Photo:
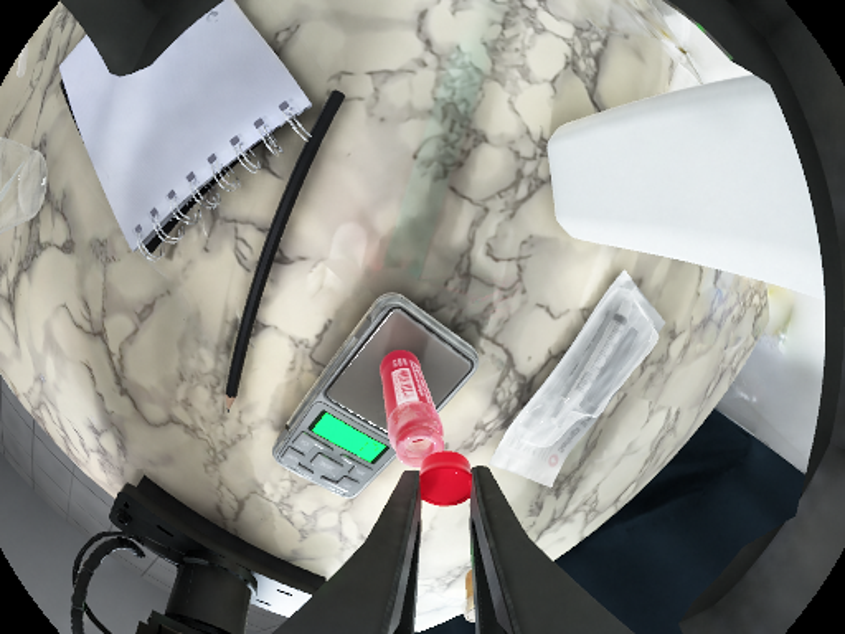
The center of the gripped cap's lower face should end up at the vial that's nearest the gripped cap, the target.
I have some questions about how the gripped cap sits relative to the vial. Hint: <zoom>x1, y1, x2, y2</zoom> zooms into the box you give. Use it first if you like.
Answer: <zoom>340, 360, 510, 530</zoom>
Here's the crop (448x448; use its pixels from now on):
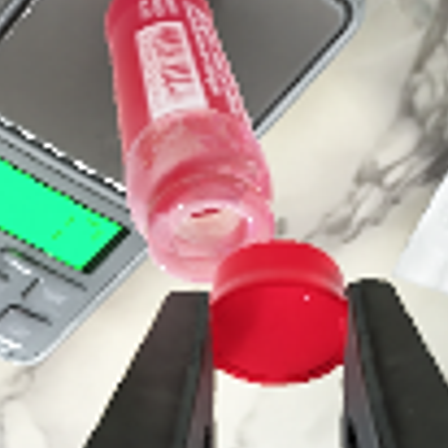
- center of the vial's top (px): [212, 240]
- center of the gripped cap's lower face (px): [278, 286]
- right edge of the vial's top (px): [276, 221]
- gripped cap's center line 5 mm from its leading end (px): [278, 315]
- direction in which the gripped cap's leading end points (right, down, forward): [0.05, -0.31, 0.95]
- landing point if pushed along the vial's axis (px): [271, 266]
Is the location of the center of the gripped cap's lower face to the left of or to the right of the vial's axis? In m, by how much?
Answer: 0.0059 m right
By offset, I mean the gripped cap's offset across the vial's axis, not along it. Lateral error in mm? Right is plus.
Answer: 5.9 mm
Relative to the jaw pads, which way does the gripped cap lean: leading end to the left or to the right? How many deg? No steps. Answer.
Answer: 0°
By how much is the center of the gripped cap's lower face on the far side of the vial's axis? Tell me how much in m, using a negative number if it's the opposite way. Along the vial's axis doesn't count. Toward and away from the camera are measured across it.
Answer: 0.0071
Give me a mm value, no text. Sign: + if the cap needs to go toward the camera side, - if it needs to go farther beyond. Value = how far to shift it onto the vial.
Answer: 7.1
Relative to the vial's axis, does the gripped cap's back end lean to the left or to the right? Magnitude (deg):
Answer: 12° left
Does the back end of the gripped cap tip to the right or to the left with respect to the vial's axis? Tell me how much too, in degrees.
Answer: 12° left
